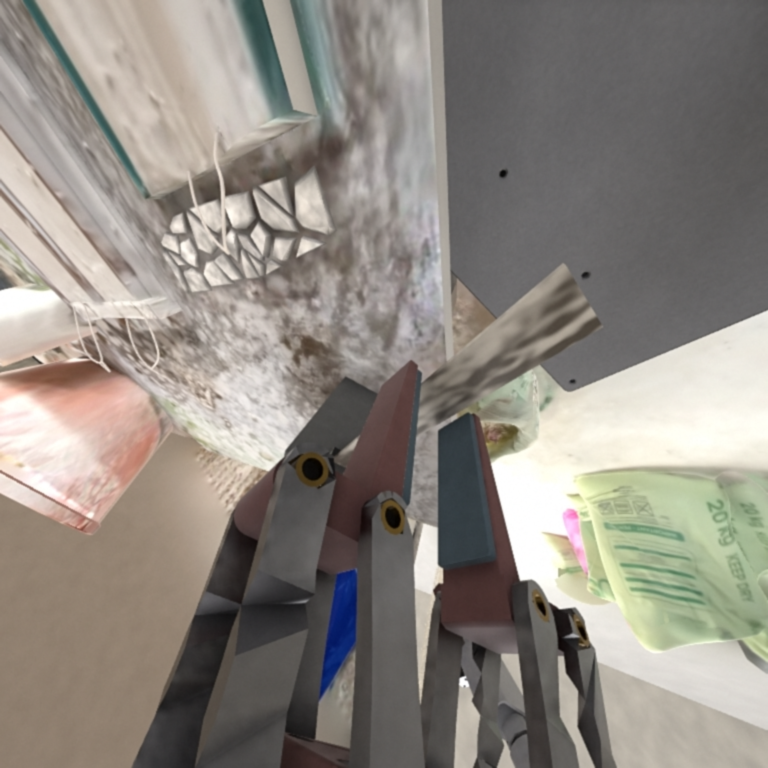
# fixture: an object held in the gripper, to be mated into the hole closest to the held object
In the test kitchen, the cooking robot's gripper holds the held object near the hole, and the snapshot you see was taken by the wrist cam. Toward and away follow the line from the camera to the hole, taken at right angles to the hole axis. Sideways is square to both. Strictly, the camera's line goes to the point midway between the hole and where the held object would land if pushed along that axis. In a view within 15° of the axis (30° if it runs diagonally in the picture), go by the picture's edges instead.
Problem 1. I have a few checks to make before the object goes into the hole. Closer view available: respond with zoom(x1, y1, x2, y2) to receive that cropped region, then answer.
zoom(280, 360, 460, 540)
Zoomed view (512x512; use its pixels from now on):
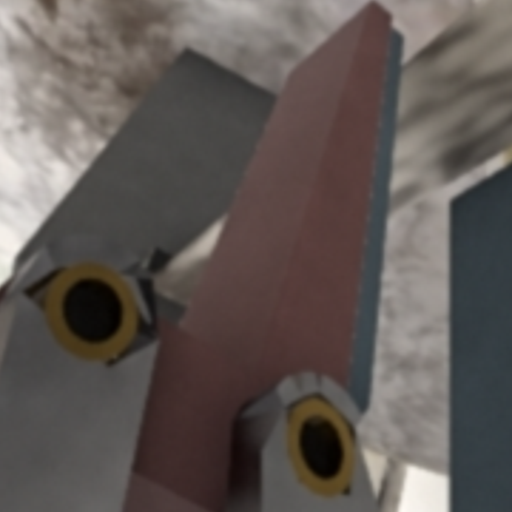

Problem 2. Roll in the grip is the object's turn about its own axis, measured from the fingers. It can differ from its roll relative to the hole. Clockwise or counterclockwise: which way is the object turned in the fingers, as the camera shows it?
counterclockwise

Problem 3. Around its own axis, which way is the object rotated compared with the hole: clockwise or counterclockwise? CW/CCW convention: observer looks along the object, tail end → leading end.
Counterclockwise

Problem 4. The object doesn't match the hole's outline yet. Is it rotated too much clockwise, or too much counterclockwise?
It's rotated too much counterclockwise.

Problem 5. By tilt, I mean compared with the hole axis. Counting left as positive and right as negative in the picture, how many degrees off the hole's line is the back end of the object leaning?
-18°

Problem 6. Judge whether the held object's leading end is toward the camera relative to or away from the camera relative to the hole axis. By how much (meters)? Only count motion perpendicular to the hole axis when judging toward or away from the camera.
Toward, 0.0068 m

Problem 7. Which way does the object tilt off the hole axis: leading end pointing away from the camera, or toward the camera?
Toward
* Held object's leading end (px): (184, 303)
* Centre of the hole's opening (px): (207, 288)
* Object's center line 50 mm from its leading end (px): (336, 197)
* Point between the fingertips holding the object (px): (428, 128)
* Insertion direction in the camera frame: [-0.32, 0.64, 0.69]
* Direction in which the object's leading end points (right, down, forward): [-0.63, 0.56, 0.53]
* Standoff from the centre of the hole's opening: 0.0024 m
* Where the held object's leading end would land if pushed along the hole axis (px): (181, 307)
